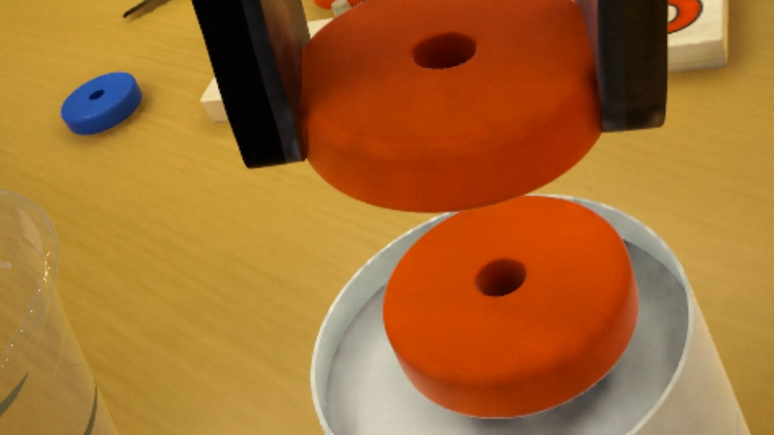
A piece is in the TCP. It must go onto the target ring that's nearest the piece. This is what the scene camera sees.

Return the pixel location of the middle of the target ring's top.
(500, 276)
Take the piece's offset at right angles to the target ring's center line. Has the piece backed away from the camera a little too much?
No
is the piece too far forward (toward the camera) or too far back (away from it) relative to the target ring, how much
too far forward, 8.0 mm
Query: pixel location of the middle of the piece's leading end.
(454, 118)
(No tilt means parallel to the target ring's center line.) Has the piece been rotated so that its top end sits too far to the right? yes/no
yes
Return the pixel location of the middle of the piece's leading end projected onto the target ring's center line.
(431, 89)
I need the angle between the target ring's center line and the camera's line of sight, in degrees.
47°
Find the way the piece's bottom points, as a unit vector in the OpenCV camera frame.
[0.15, 0.80, 0.59]
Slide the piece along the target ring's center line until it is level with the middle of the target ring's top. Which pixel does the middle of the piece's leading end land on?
(522, 309)
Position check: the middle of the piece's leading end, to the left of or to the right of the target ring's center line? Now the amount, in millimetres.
right, 1.4 mm
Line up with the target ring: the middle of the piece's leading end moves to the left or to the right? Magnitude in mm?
left, 1.4 mm
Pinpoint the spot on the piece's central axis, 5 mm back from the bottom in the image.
(449, 84)
